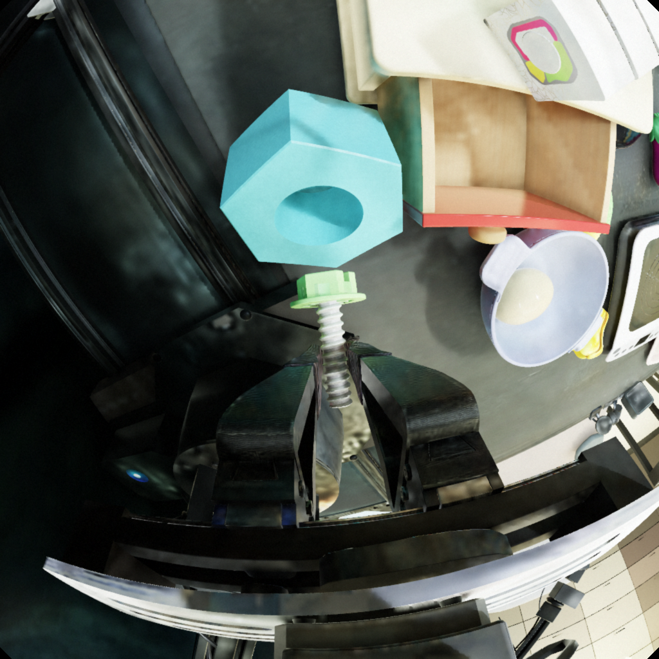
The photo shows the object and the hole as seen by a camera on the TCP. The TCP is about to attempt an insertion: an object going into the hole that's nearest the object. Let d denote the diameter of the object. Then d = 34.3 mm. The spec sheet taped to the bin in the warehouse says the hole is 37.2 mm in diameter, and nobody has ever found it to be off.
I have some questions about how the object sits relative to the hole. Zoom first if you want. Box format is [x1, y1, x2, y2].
[160, 70, 540, 450]
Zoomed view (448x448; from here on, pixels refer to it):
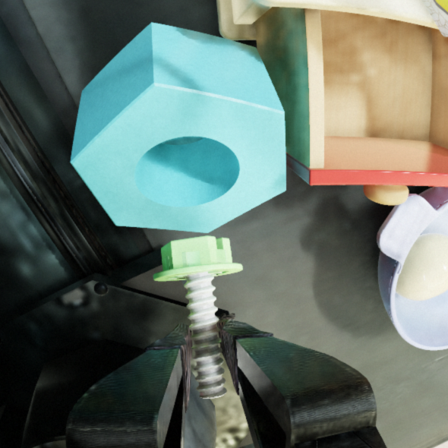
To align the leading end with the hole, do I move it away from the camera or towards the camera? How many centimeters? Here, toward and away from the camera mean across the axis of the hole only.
Towards, 2.36 cm
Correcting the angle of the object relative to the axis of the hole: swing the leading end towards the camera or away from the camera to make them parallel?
Away
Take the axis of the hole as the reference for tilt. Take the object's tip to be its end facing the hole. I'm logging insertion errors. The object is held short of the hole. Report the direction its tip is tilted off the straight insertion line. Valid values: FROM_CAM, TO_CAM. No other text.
TO_CAM
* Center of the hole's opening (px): (187, 175)
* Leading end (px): (194, 242)
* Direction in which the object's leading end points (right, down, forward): [-0.12, -0.99, 0.00]
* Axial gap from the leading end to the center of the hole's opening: 1.39 cm
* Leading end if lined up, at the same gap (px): (191, 205)
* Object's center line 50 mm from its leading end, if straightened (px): (209, 370)
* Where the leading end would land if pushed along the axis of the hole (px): (190, 213)
